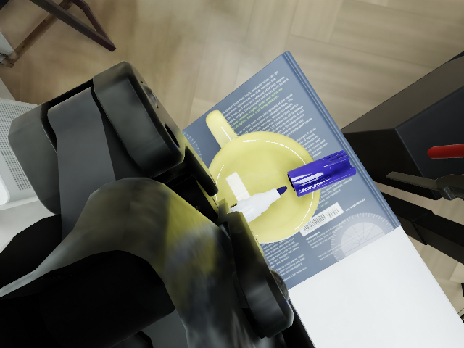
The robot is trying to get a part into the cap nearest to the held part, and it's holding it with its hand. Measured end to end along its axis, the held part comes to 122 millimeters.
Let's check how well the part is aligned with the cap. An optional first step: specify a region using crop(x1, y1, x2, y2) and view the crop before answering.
crop(220, 120, 320, 220)
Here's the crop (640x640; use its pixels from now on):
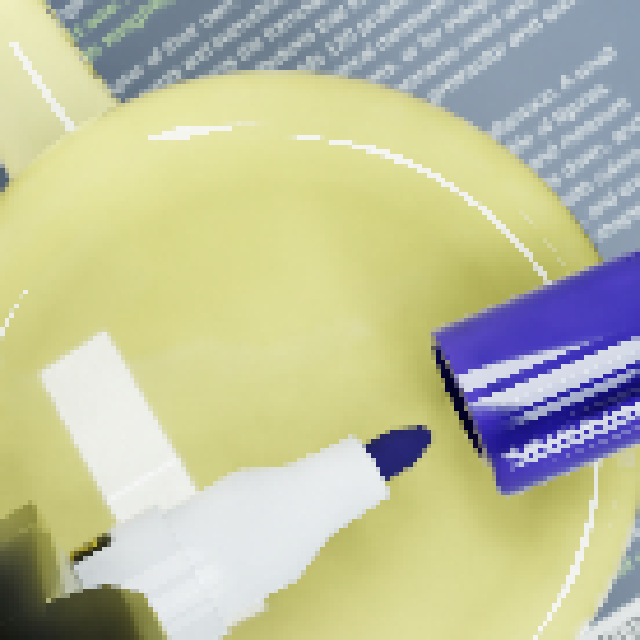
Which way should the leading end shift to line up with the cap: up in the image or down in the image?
Up
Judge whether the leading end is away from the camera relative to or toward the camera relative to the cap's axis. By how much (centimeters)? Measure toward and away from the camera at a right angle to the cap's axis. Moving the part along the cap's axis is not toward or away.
Hard to tell from this view: somewhere between 2.20 cm toward and 0.00 cm. A closer look or another angle would help.
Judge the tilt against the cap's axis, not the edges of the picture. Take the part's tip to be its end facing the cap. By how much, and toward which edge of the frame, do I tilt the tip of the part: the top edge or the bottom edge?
8° toward the bottom edge
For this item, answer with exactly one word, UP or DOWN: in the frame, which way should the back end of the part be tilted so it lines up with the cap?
UP
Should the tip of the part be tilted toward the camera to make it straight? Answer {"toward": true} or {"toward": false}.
{"toward": true}
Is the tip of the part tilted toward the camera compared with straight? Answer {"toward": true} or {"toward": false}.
{"toward": false}
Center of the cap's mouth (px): (457, 400)
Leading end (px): (431, 430)
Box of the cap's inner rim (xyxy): [431, 342, 483, 458]
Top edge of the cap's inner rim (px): (431, 342)
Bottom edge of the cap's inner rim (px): (482, 458)
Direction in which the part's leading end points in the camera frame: [0.87, -0.49, 0.02]
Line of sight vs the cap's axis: 85°
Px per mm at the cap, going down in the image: 9.5
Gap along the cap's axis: 0.40 cm
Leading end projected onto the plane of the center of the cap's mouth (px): (468, 416)
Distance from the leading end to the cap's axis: 0.51 cm
